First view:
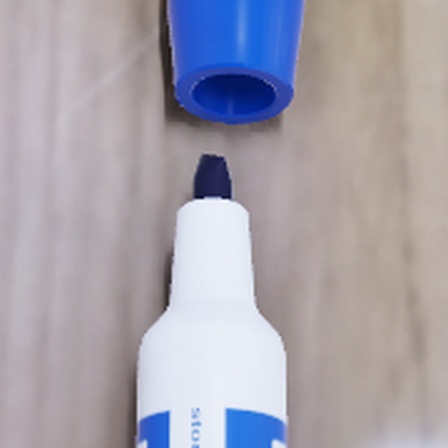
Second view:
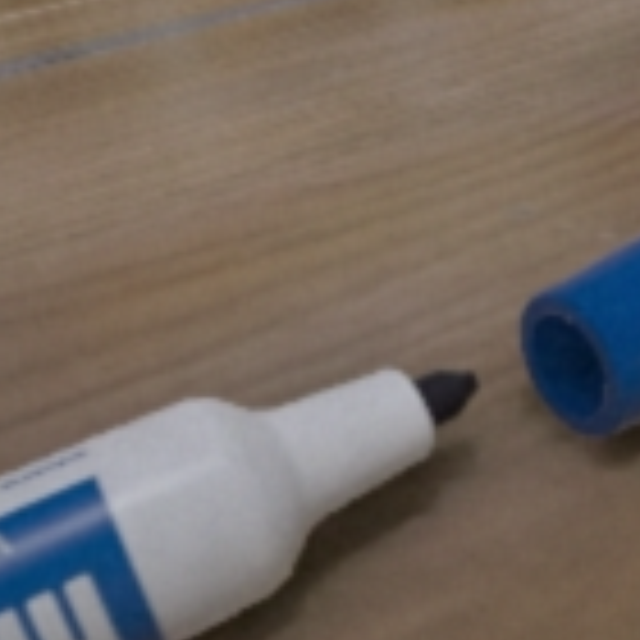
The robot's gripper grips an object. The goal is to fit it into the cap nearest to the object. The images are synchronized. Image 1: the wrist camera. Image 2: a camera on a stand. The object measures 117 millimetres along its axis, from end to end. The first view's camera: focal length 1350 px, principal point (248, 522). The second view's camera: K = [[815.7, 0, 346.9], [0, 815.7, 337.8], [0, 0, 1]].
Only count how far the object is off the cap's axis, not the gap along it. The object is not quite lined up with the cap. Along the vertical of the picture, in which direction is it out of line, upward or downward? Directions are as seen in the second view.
Upward
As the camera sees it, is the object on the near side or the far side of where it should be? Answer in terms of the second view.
the far side
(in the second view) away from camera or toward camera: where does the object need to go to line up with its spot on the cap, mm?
toward camera, 2.1 mm
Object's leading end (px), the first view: (208, 149)
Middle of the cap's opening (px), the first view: (233, 96)
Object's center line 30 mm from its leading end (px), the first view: (207, 378)
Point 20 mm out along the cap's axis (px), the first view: (230, 243)
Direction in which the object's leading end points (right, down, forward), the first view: [0.00, -0.98, 0.18]
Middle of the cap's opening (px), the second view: (565, 366)
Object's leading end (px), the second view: (483, 378)
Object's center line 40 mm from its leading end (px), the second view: (82, 565)
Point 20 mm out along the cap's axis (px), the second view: (387, 446)
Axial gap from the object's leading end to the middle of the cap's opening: 7.5 mm
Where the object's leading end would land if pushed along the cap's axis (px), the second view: (545, 350)
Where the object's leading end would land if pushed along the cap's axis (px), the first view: (210, 94)
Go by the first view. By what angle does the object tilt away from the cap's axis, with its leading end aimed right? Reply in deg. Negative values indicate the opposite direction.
-1
